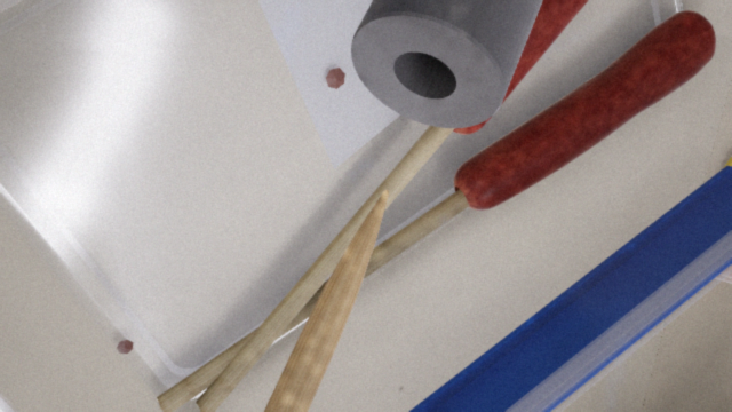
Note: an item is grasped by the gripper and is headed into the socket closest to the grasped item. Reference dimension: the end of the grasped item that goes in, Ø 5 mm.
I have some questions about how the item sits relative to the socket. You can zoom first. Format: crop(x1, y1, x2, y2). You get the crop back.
crop(240, 0, 640, 400)
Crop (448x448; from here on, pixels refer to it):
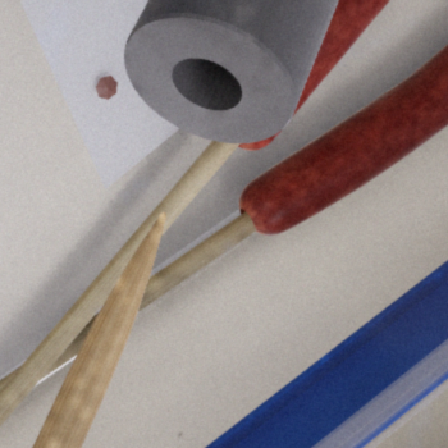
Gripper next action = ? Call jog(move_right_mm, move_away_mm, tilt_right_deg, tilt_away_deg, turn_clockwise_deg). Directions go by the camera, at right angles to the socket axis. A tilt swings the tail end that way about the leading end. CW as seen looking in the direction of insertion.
jog(-2.1, -4.6, 0, 0, 0)
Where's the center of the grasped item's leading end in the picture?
(166, 210)
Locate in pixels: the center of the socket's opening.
(206, 85)
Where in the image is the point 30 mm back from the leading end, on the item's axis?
(70, 416)
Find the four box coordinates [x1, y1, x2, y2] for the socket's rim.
[171, 58, 242, 110]
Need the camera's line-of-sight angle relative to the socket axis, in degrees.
53°
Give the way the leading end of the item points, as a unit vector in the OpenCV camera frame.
[0.38, -0.80, 0.46]
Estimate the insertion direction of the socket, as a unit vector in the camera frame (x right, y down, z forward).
[0.38, -0.81, 0.46]
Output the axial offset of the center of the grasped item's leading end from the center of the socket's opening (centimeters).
1.76 cm
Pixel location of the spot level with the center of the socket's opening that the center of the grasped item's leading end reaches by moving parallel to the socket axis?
(211, 110)
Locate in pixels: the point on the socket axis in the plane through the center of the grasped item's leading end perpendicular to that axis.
(158, 187)
